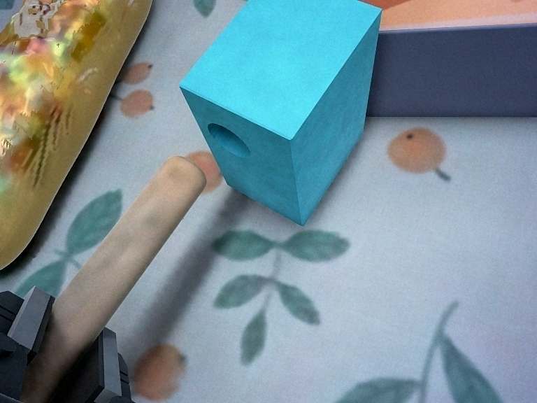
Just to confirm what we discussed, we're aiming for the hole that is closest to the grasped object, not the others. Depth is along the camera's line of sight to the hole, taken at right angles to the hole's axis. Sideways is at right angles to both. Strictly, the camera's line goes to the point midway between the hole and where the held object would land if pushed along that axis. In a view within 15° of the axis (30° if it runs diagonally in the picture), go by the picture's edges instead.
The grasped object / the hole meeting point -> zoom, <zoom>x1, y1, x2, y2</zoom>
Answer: <zoom>50, 60, 310, 320</zoom>
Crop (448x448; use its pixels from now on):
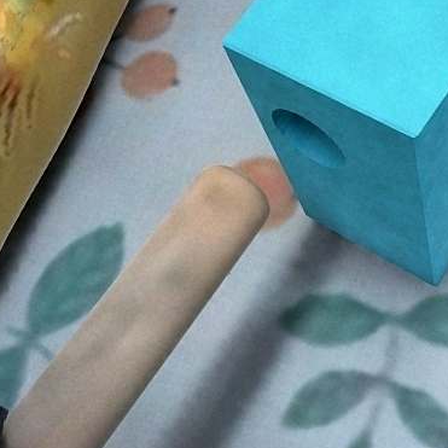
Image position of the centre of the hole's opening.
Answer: [308, 140]
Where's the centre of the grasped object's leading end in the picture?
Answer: [246, 179]
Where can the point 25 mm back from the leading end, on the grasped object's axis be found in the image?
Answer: [169, 282]
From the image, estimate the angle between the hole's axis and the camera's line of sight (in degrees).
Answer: 71
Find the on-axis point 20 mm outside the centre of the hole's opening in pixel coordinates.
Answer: [248, 221]
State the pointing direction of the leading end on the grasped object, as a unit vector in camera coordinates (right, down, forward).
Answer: [0.51, -0.79, 0.33]
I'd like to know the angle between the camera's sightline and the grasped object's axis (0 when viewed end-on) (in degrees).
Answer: 72
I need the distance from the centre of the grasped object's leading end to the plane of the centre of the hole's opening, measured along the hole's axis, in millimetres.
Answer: 12.0
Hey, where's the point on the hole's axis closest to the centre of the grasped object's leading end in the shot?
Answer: [273, 188]
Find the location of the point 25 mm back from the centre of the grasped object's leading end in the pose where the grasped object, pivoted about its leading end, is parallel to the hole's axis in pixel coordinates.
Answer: [167, 282]
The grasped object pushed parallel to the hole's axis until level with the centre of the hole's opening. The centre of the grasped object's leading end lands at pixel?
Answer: [281, 133]
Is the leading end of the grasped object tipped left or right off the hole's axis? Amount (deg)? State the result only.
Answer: 0 deg
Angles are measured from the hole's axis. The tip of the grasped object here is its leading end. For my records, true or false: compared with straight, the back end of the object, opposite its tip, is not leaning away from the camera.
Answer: True
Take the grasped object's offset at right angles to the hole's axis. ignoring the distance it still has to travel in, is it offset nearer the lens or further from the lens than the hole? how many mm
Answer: further from the lens, 6.9 mm
